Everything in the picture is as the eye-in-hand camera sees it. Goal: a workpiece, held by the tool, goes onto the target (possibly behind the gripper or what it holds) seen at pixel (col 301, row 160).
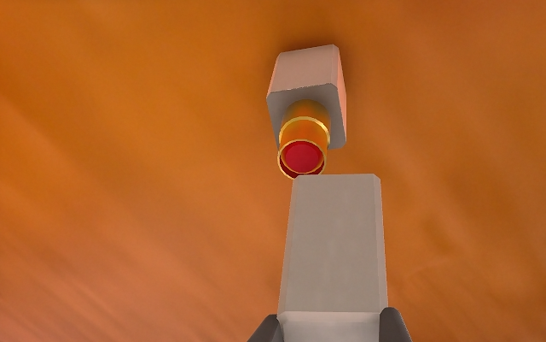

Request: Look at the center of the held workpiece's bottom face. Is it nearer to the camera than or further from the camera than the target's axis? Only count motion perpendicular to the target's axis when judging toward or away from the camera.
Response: Further

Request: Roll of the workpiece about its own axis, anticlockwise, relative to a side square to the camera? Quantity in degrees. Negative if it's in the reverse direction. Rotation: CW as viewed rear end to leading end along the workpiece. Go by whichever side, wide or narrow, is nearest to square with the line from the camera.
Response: 3

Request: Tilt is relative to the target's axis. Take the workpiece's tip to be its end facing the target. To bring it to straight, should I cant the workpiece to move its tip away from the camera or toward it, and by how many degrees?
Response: Tip away from the camera, 6°

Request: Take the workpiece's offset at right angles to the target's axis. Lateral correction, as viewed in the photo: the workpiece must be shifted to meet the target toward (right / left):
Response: Left
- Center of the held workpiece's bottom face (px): (337, 207)
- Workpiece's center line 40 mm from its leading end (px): (334, 336)

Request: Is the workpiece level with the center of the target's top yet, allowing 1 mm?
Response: No
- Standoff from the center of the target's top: 12.7 mm
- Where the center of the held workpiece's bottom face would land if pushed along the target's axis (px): (338, 181)
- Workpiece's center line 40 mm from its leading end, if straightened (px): (334, 321)
